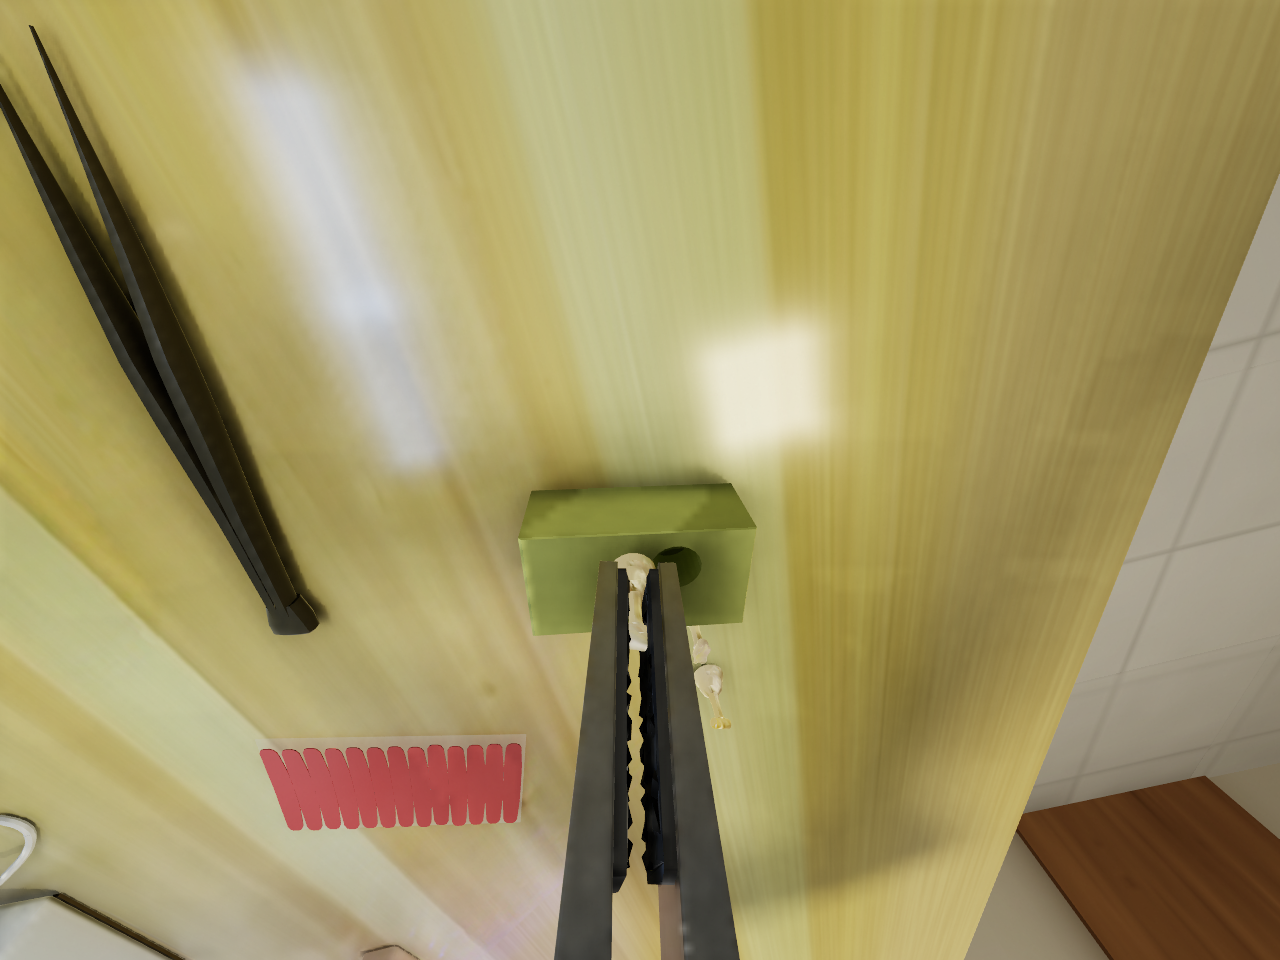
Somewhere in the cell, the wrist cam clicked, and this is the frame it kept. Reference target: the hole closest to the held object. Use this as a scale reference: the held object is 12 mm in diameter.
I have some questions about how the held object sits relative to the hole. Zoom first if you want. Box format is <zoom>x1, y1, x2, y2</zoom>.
<zoom>520, 450, 740, 670</zoom>
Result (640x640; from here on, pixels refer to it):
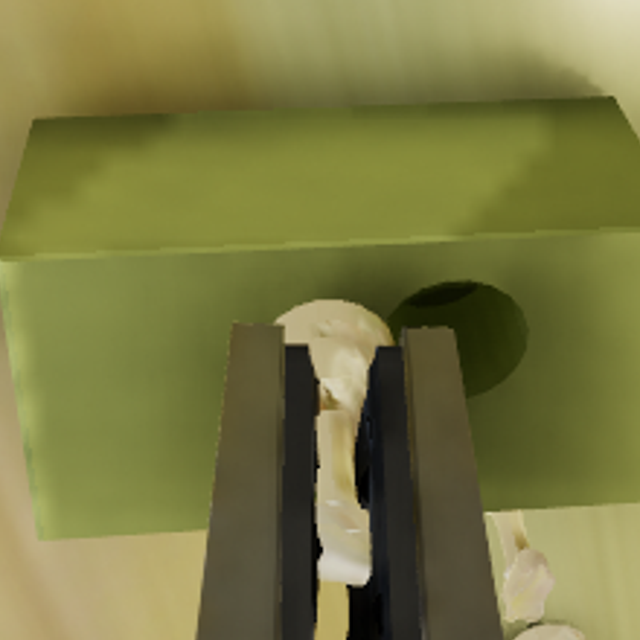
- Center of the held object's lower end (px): x=327, y=355
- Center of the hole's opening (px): x=453, y=342
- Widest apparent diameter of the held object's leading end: 138 px
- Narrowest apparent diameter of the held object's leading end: 111 px
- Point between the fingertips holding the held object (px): x=330, y=415
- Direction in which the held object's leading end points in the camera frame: [-0.05, -0.43, 0.90]
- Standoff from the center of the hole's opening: 4.1 mm
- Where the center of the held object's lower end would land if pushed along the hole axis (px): x=324, y=326
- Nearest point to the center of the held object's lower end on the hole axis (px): x=461, y=371
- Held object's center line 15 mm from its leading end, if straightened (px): x=341, y=480
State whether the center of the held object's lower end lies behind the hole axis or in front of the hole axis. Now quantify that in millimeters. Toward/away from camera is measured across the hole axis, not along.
4.5 mm in front
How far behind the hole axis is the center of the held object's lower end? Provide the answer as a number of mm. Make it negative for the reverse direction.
-4.5
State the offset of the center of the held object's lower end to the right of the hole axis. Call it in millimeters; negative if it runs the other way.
-11.4
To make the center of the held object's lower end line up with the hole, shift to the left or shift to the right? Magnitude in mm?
11.4 mm right
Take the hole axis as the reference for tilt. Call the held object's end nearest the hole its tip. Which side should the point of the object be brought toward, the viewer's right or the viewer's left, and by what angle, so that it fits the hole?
The viewer's left, 2°
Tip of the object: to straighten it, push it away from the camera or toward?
Toward
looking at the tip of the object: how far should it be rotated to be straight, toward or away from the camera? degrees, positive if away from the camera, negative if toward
-2°
